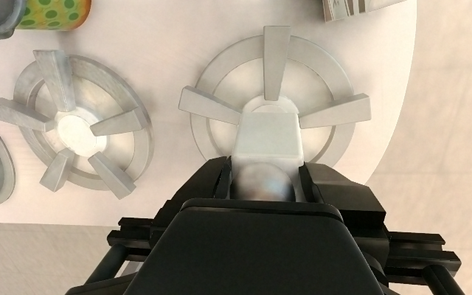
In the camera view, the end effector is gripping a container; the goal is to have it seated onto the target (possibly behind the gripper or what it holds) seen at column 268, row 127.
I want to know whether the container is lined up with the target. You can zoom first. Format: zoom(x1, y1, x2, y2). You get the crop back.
zoom(180, 60, 360, 240)
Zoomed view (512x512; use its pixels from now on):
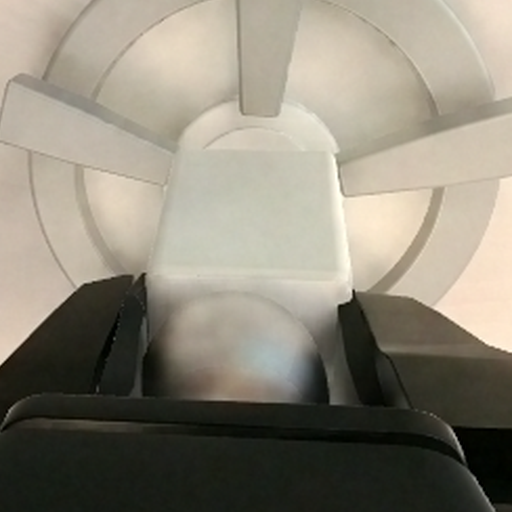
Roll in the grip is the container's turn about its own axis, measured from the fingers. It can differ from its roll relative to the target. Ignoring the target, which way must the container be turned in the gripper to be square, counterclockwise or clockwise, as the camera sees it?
It must be turned counterclockwise in the gripper.
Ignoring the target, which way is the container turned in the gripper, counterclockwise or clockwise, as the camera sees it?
It's turned clockwise in the gripper.
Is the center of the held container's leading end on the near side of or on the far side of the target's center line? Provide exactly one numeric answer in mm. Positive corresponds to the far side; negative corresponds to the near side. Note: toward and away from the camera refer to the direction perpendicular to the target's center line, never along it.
-4.7
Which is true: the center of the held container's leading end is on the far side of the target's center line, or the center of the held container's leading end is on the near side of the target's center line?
Near side
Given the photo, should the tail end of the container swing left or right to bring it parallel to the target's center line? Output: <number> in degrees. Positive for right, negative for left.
0
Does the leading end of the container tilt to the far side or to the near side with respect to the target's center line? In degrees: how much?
2° to the far side
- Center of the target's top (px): (252, 192)
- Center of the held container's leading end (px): (250, 224)
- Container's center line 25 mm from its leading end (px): (248, 271)
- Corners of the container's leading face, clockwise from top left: (173, 147), (336, 150), (323, 296), (175, 289)
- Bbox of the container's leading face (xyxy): [173, 147, 336, 296]
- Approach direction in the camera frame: [0.13, -0.43, 0.89]
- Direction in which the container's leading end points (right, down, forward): [0.14, -0.40, 0.91]
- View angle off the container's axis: 21°
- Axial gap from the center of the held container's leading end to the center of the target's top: 33.5 mm
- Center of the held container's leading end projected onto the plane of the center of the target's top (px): (252, 175)
